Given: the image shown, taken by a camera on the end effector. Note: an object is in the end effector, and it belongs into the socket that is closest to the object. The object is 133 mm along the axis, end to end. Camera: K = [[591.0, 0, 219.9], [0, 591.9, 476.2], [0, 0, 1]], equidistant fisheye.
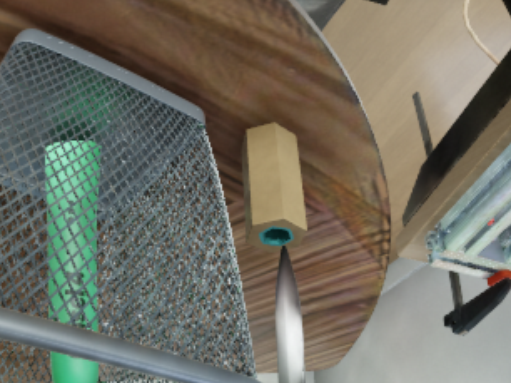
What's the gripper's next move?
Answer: Swing the object's back end 5.4 deg toward the viewer, pivoting on its leading end. Move the object 2 mm to the left and 3 mm toward the viewer. Then push it straight in.
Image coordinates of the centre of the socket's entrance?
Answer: (276, 236)
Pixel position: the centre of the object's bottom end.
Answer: (284, 246)
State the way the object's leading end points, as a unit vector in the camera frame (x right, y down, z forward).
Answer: [-0.02, -0.99, 0.11]
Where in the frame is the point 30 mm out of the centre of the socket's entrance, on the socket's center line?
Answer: (282, 318)
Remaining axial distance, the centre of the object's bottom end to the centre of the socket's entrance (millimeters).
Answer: 2 mm
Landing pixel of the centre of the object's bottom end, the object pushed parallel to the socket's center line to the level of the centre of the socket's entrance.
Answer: (283, 241)
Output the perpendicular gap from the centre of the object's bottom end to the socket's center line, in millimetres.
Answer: 4
